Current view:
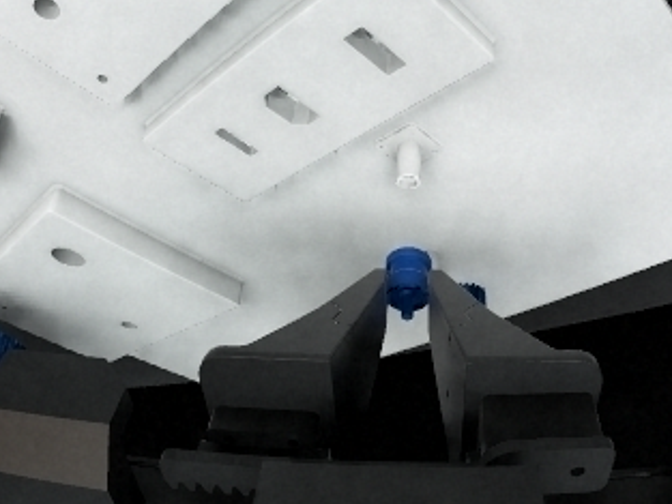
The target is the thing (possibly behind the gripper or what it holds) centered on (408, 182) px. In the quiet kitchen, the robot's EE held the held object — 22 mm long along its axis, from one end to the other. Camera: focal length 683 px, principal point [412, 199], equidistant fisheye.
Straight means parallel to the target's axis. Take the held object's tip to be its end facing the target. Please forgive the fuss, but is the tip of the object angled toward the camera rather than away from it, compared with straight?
No

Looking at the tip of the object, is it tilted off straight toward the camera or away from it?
Away
